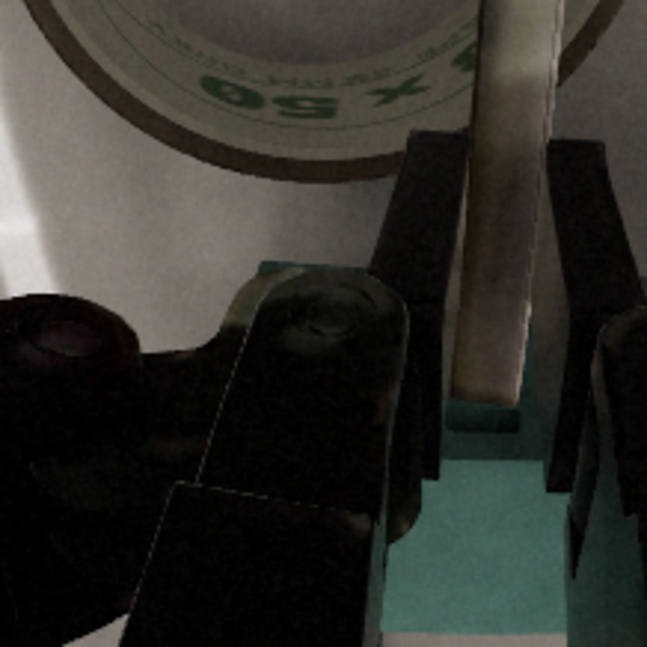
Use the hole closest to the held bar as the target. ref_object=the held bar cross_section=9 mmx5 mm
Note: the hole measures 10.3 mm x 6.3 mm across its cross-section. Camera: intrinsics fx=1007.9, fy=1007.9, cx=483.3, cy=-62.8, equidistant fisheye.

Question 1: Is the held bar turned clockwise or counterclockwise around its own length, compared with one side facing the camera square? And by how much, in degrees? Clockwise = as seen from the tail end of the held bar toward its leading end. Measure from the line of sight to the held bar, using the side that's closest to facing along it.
clockwise, 4°
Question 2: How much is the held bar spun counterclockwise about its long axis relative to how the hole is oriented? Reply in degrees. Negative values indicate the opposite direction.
-11
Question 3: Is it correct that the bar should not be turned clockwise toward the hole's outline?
Yes
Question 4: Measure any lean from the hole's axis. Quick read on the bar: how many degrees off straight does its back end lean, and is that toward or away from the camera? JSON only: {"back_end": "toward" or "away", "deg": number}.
{"back_end": "toward", "deg": 10}
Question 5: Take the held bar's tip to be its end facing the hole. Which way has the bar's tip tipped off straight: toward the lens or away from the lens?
Away from the lens, by 10°.
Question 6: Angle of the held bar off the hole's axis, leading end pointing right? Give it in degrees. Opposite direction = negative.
-1
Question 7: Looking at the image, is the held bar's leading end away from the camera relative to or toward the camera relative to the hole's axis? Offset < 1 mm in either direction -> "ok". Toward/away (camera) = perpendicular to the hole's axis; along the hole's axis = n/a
toward
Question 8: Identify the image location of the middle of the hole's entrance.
(483, 420)
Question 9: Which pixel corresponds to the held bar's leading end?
(484, 392)
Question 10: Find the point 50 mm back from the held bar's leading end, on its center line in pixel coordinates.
(518, 42)
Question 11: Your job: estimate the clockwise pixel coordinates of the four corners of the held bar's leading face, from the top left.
(453, 376), (521, 385), (516, 409), (447, 399)
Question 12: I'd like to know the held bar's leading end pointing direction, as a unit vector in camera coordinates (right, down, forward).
[-0.07, 0.96, 0.26]
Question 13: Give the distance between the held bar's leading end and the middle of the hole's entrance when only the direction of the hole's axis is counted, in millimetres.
5.5 mm
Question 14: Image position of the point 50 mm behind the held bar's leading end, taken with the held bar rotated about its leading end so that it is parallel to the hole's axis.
(515, 22)
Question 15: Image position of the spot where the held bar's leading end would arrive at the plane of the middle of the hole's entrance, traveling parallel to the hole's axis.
(481, 426)
